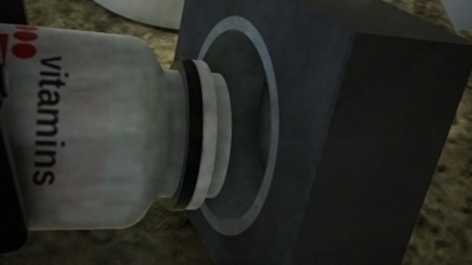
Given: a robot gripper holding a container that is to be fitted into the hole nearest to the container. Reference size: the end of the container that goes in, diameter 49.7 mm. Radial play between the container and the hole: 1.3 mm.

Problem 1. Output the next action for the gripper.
Tilt the container's back end 8.0 degrees toward the viewer, pivoting on its leading end. Move the container 3 mm toward the top of the picture and 2 mm toward the viewer. Then slide it straight in.
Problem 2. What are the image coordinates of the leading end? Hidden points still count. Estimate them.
[213, 135]
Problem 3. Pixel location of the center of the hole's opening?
[225, 124]
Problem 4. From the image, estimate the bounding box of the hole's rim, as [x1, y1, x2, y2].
[190, 29, 271, 221]
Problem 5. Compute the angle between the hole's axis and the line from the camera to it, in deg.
65.5 degrees
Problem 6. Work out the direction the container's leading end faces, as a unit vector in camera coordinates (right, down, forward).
[0.94, 0.06, 0.33]
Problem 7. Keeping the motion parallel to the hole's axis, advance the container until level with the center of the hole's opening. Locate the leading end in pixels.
[222, 135]
